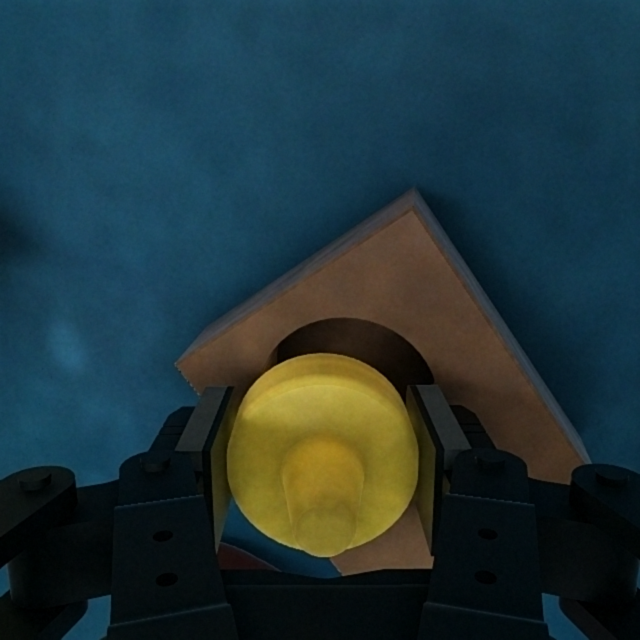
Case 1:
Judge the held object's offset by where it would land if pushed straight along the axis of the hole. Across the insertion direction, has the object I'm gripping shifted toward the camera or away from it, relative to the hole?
It has shifted away from the camera.
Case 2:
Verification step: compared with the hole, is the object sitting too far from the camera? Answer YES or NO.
YES
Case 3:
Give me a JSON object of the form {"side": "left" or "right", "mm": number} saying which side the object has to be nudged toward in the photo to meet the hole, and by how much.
{"side": "right", "mm": 3.6}
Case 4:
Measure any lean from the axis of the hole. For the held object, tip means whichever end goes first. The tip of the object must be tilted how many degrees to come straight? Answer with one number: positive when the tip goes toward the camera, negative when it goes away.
+7°
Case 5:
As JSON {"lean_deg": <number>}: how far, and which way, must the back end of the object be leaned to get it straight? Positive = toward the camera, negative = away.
{"lean_deg": -7}
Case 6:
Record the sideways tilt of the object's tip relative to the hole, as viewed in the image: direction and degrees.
Left, 7°
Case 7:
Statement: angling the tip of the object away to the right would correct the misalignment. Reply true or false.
true
